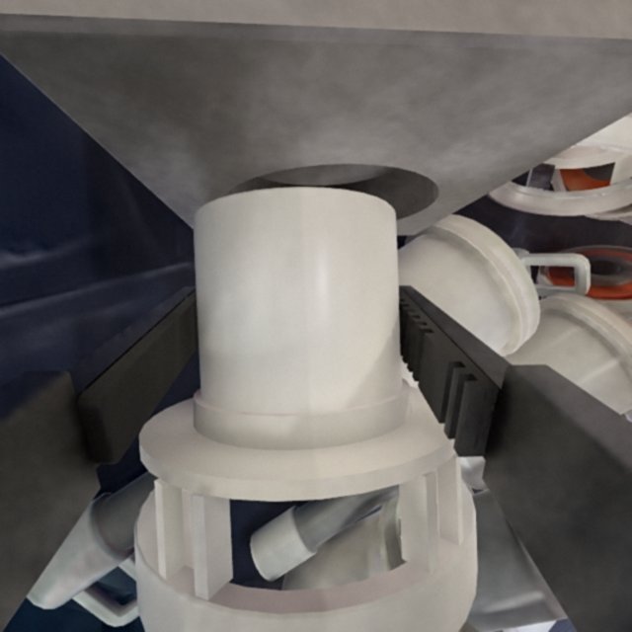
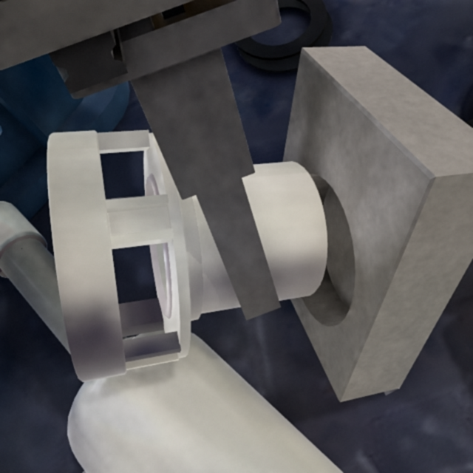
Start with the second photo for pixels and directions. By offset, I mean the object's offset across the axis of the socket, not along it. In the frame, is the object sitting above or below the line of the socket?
Above
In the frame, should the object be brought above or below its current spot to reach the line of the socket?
Below
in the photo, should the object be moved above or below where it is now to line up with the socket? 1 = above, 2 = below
2
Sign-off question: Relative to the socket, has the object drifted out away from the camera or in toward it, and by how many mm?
Out away from the camera, 4.6 mm
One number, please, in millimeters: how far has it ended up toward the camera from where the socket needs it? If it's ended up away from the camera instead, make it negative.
-4.6 mm
